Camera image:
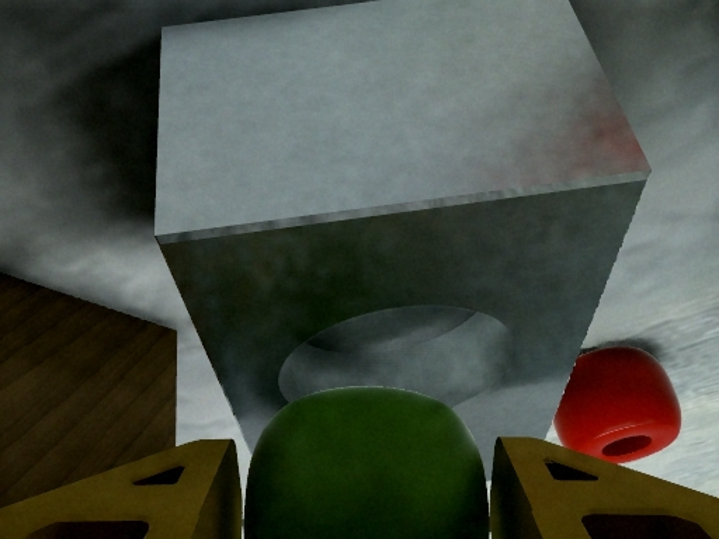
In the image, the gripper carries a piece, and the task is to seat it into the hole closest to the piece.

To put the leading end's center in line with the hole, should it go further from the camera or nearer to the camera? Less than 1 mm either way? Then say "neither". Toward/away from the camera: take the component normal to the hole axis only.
neither
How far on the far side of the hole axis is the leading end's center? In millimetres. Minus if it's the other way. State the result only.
0.1
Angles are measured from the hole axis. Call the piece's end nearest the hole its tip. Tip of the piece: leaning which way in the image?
Right
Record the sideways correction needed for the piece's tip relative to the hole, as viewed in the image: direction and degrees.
Left, 8°
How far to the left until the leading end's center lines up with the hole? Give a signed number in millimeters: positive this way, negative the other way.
-5.2
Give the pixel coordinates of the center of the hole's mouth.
(398, 371)
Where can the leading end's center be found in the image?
(366, 426)
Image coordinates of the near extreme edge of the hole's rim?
(390, 308)
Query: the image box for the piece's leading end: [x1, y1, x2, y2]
[265, 381, 467, 463]
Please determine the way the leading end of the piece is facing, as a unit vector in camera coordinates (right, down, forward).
[0.00, -0.81, 0.58]
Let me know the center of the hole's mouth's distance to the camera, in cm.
10.0 cm
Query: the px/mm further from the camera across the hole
3.5
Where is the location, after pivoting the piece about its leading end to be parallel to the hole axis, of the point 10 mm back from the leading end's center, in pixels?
(377, 504)
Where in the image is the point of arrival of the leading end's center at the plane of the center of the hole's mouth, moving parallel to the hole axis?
(358, 378)
